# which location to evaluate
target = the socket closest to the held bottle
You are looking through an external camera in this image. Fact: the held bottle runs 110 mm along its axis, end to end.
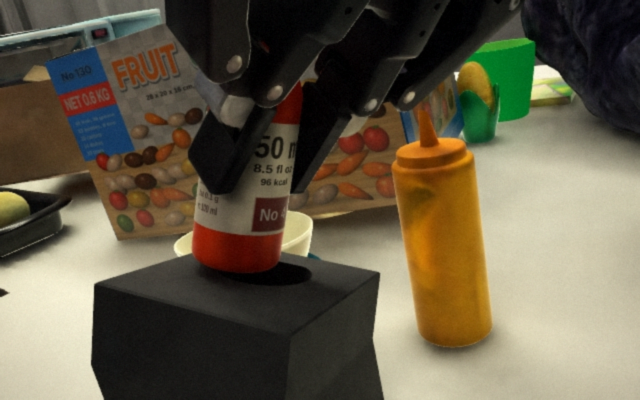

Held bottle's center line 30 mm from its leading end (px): [244, 181]
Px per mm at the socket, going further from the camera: 0.8
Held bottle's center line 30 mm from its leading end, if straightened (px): [241, 180]
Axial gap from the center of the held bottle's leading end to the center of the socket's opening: 3.1 mm
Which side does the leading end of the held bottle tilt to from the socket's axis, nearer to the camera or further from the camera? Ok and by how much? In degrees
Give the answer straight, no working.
Further, 2°
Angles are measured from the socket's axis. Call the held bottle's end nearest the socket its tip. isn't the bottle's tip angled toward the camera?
no
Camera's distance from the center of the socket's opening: 22.0 cm
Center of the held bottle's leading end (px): [235, 260]
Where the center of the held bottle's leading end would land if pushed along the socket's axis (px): [234, 269]
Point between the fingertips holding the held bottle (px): [246, 178]
